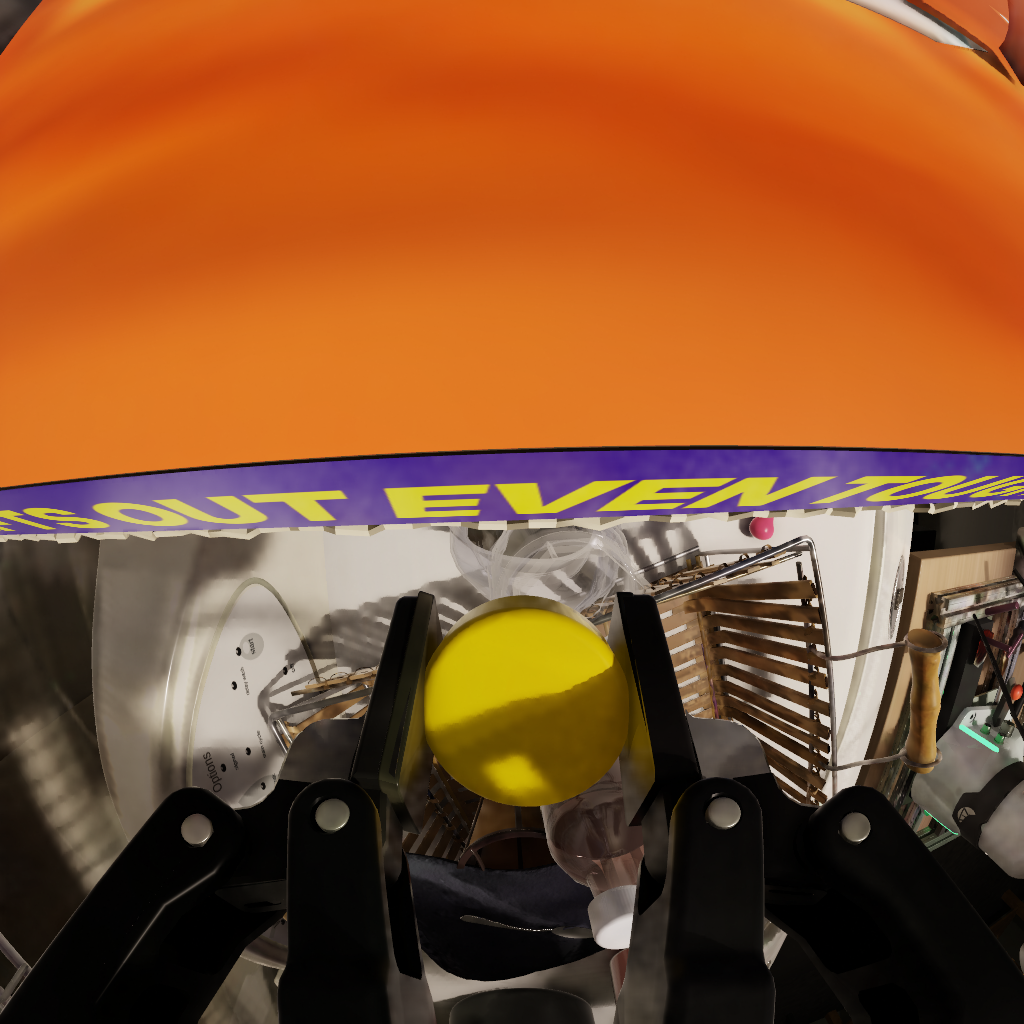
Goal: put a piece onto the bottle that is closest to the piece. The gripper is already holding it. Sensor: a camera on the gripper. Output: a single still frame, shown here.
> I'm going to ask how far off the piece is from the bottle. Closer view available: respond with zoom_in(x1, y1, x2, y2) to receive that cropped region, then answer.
zoom_in(340, 350, 750, 760)
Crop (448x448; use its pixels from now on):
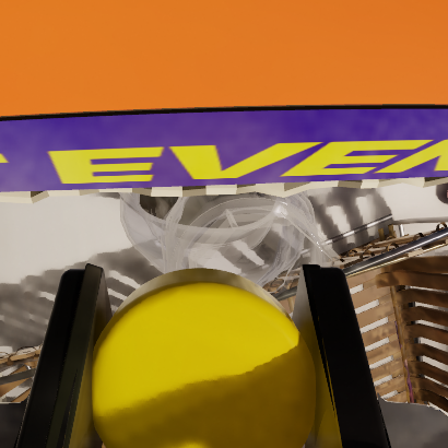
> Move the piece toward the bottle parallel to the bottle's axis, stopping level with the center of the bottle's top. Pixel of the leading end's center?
(199, 341)
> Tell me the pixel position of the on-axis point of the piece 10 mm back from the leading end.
(202, 386)
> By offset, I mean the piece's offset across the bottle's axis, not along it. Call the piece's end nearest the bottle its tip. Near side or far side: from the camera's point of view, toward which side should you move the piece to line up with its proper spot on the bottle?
Near side
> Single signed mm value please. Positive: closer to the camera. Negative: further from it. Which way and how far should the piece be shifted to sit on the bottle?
6
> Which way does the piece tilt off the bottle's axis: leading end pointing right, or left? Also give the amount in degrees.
0 degrees
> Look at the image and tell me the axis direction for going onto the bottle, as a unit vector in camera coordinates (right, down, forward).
[-0.03, -0.15, 0.99]
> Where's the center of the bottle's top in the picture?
(267, 293)
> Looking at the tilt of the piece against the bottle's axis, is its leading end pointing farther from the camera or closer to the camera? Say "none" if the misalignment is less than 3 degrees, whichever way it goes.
Farther
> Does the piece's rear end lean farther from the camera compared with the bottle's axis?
No
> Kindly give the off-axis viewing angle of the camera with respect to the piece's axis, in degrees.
16
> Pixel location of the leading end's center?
(202, 369)
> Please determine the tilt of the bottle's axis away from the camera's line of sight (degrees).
23
